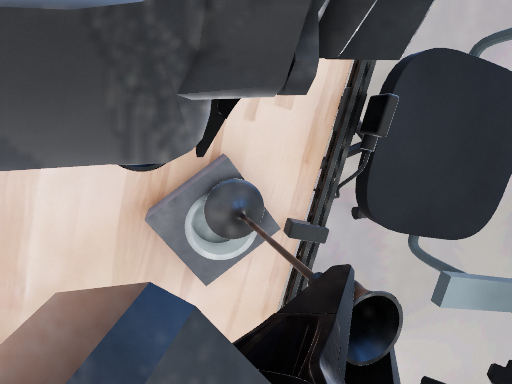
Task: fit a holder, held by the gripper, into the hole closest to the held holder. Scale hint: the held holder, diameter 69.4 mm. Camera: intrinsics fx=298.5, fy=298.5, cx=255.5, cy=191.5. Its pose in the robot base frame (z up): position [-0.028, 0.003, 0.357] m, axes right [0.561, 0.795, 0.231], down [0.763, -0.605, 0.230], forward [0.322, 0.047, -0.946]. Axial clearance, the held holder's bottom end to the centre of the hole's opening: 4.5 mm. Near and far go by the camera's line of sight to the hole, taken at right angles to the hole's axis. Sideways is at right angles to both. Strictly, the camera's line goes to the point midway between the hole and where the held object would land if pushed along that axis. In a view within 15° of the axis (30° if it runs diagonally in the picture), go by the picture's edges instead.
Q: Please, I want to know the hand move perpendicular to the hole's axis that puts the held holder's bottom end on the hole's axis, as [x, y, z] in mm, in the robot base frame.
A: [9.4, -22.8, 0.0]

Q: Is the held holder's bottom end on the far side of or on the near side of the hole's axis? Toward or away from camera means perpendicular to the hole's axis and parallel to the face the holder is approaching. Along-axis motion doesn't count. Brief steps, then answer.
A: Leading end at (234, 209), hole at (222, 226)
Gap along the axis ≈ 4.5 mm
Pushed straight in, it lands at (233, 207)
Its miss has a component of 11.7 px to the near side
Scale that way ≈ 0.82 px/mm
Offset = 11.7 / 0.82 = 14.3 mm
So: Near side

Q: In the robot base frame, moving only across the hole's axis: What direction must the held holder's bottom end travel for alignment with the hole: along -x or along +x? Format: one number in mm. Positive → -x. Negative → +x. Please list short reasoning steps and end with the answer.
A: Move right ≈ -20.1 mm, along [0.23, 0.97, 0.00]
Move to the far side ≈ 14.3 mm, along [0.97, -0.23, 0.00]
x: -20.1 × 0.23 + 14.3 × 0.97 = 9.2 mm
So: -9.2

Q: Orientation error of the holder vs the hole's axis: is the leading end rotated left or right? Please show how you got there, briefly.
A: Leading end at (234, 209)
50 mm back along its center line: (246, 220)
If it were straight, that would be at (242, 223)
The difference has a component of 5.3 px right
At about 1.03 px/mm, that's 5.3 / 1.03 = 5.1 mm
Its rear end leans asin(5.1 / 50) = 6° that way, so its leading end points left
So: Left

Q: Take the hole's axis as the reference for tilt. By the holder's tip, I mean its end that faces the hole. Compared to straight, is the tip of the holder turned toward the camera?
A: No

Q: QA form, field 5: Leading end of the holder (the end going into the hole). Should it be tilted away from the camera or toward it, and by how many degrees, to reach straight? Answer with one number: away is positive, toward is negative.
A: -2°

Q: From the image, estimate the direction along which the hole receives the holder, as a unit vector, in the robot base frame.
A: [0.00, 0.00, -1.00]
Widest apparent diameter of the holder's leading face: 61 px
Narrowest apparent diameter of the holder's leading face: 57 px
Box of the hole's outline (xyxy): [191, 195, 252, 254]
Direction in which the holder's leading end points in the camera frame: [-0.31, -0.16, 0.94]
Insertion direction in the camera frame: [-0.23, -0.23, 0.95]
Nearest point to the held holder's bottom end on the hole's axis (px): (223, 227)
